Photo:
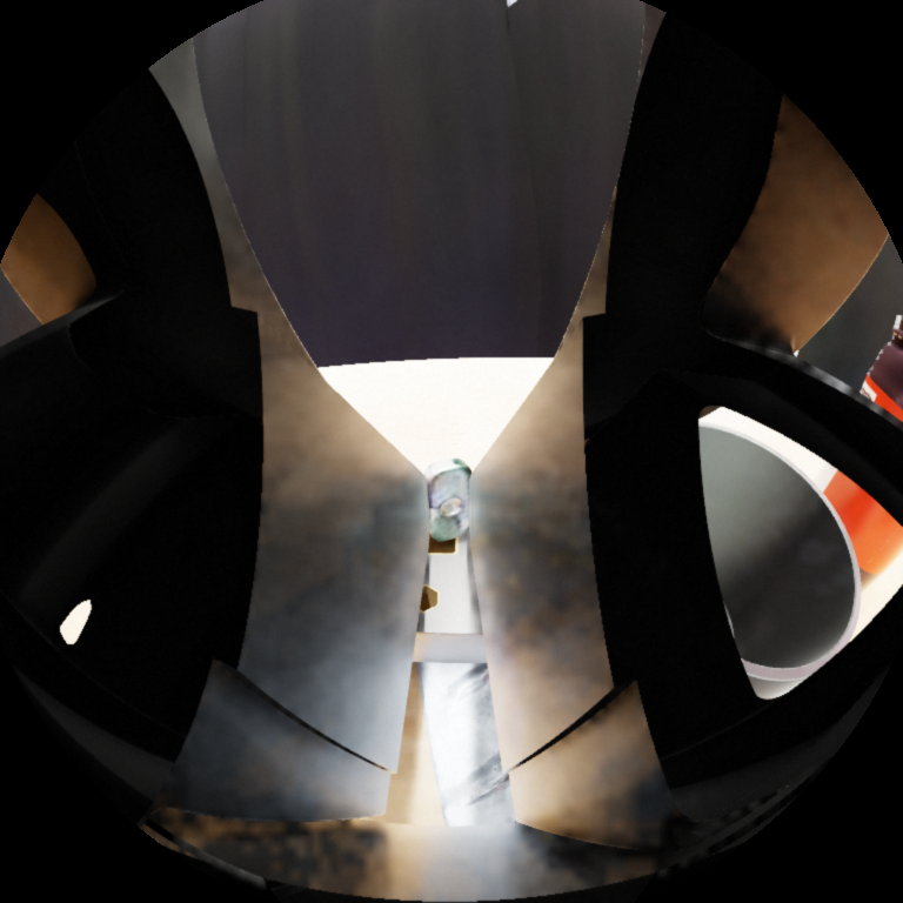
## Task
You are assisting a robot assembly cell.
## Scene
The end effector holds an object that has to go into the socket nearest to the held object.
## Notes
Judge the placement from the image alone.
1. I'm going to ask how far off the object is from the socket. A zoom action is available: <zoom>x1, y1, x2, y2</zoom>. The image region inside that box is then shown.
<zoom>350, 450, 520, 620</zoom>
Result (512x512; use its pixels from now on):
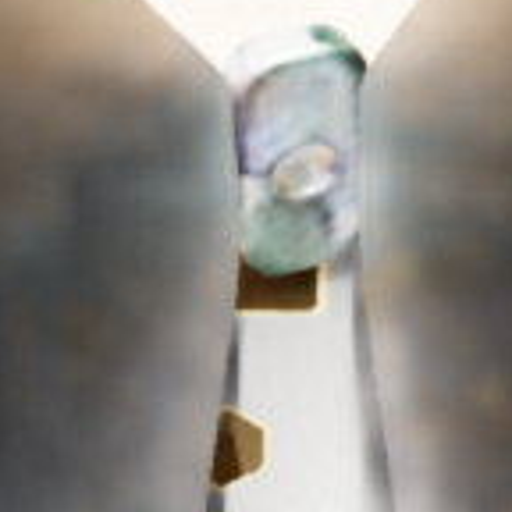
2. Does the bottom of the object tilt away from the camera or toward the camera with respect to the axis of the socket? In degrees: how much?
8° toward
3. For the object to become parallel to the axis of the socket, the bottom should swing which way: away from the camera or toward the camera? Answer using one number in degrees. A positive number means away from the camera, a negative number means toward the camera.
8
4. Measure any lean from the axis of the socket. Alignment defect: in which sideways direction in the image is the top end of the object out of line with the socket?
Right
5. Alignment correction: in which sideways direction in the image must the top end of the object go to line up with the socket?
Left
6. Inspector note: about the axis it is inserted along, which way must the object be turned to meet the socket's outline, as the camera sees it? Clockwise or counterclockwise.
clockwise
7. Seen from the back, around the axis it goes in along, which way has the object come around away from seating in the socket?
Counterclockwise
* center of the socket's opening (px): (239, 277)
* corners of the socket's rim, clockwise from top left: (167, 244), (319, 246), (317, 311), (157, 308)
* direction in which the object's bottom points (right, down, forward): [0.02, 0.86, 0.51]
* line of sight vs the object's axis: 45°
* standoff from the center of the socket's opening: 2 mm
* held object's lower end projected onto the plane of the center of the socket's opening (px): (301, 268)
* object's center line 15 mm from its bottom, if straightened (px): (293, 154)
